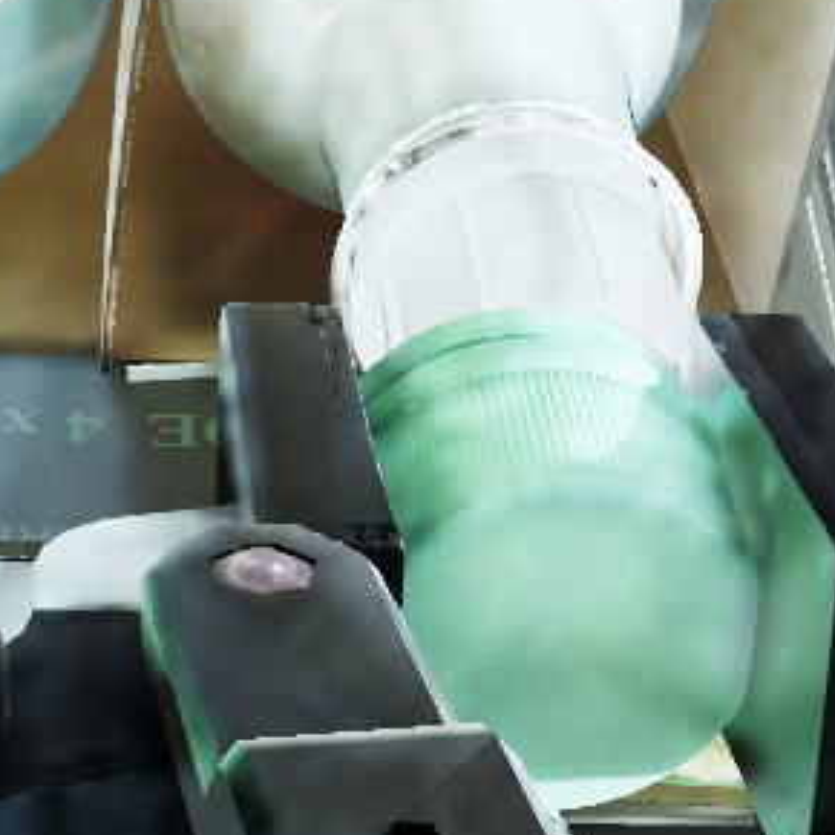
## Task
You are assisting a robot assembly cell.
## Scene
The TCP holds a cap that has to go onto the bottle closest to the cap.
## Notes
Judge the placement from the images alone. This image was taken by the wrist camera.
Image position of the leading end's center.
(509,471)

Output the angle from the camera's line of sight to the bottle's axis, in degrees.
37°

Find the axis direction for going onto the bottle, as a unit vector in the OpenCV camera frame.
[-0.02, -0.53, 0.85]

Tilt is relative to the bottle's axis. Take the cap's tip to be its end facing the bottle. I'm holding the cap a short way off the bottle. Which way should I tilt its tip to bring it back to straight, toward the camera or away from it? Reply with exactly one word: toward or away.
toward

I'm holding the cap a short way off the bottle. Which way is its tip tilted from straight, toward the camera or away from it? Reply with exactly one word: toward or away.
away

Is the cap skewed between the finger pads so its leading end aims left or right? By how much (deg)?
0°

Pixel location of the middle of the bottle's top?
(554,425)

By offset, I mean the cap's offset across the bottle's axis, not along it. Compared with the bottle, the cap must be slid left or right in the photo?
Right

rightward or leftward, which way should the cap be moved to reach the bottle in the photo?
rightward

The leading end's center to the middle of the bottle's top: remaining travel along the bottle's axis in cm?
0.32 cm

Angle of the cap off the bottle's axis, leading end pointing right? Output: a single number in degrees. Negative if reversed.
-1

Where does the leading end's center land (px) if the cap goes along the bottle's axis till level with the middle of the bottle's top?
(502,441)

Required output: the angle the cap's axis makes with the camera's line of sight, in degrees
36°
